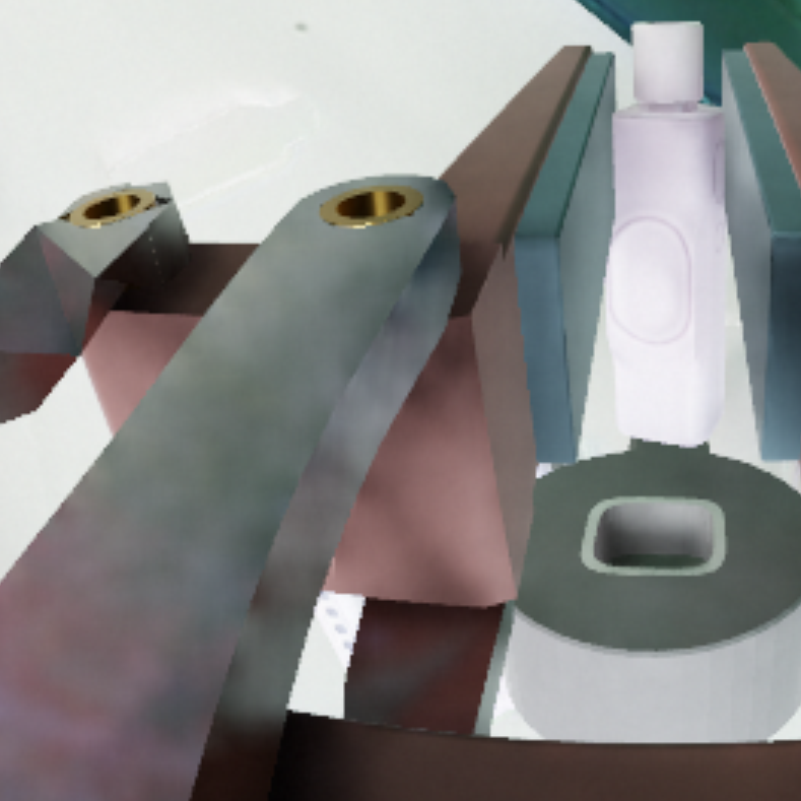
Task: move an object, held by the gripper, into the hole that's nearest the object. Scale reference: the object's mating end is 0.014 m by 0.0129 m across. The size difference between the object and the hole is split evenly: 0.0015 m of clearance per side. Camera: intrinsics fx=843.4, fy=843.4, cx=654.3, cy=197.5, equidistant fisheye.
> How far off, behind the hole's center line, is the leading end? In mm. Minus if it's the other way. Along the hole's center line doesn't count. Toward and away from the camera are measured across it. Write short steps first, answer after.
Leading end at (671, 423), hole at (654, 534)
Gap along the axis ≈ 13.5 mm
Pushed straight in, it lands at (672, 499)
Its miss has a component of 34.7 px away from the viewer
Scale that way ≈ 3.88 px/mm
Offset = 34.7 / 3.88 = 8.9 mm
Final answer: 8.9
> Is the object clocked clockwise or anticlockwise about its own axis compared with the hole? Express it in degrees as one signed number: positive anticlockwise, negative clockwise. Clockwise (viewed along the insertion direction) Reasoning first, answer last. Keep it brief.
Across its leading end, its midline runs from (627, 415) to (717, 431)
Matched to the hole, that would run from (623, 422) to (719, 424)
So it's rolled about 18° clockwise
Final answer: -18
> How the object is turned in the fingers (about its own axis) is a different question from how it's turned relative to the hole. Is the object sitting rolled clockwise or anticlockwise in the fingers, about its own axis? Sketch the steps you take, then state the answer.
Across its leading end, its midline runs from (627, 415) to (717, 431)
Square in the fingers, that would run from (623, 423) to (719, 423)
So it's rolled about 20° clockwise
Final answer: clockwise
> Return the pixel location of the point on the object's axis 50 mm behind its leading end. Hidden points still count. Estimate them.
(667, 75)
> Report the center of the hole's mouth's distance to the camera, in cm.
12.4 cm
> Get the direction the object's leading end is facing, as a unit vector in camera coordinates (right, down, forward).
[0.02, 0.97, 0.25]
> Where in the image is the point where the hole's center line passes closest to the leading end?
(652, 456)
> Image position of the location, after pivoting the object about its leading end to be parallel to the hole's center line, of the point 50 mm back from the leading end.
(664, 75)
